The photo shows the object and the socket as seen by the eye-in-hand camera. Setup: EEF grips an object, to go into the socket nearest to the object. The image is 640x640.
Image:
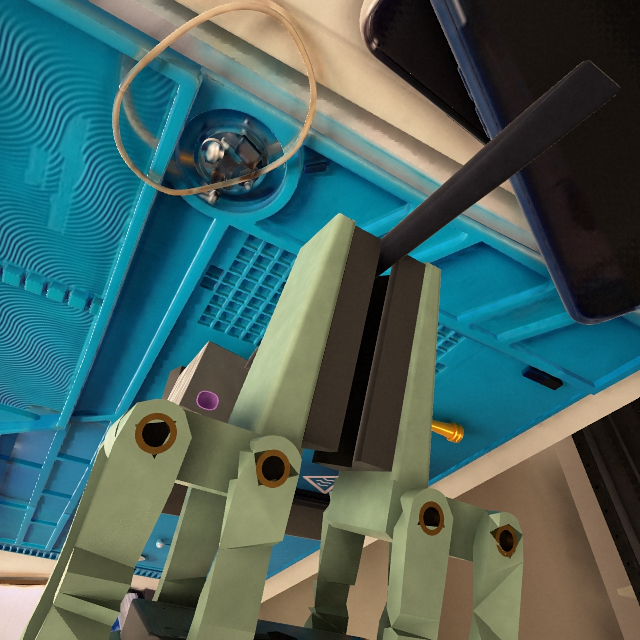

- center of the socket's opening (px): (207, 400)
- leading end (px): (245, 368)
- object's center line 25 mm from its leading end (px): (270, 347)
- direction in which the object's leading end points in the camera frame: [-0.48, 0.37, 0.79]
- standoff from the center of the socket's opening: 31 mm
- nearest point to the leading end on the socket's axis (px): (232, 379)
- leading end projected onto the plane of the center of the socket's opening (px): (219, 390)
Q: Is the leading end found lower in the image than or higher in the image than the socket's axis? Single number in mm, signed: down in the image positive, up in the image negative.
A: -5
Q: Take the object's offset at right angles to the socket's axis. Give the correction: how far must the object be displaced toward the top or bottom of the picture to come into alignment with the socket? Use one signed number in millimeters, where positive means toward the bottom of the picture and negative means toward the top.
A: +5 mm
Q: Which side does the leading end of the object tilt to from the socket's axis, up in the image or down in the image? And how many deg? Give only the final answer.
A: 1 degree up
